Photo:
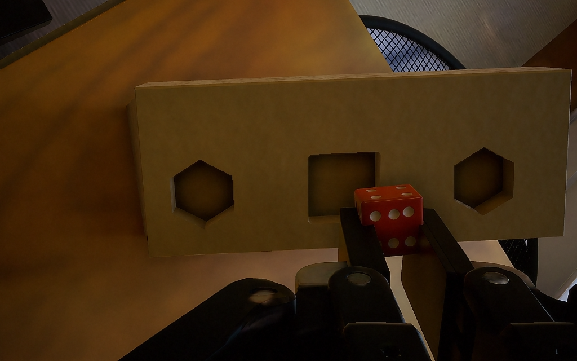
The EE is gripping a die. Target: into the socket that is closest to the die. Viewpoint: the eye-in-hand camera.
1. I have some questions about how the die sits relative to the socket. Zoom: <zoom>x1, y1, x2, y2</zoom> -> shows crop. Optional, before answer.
<zoom>250, 80, 480, 310</zoom>
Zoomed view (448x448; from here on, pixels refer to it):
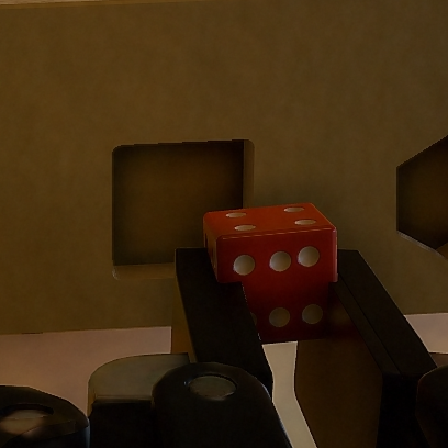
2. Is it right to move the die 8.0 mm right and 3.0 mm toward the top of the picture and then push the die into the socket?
Not yet. That move goes the wrong way. Twist the die 3° clockwise, as seen from its rear end. Move the die 8.0 mm left and 3.0 mm toward the top of the picture. Then slide it straight in.
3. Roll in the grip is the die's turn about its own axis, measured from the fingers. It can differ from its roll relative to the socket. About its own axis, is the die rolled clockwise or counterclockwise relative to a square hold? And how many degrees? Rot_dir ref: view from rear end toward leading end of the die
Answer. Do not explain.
5° counterclockwise
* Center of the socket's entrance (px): (182, 210)
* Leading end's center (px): (259, 259)
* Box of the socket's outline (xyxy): [108, 138, 255, 280]
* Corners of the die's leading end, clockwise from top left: (199, 211), (312, 201), (317, 305), (206, 316)
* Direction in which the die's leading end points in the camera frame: [-0.05, -0.19, 0.98]
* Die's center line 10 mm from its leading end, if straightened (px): (274, 278)
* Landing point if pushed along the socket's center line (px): (237, 230)
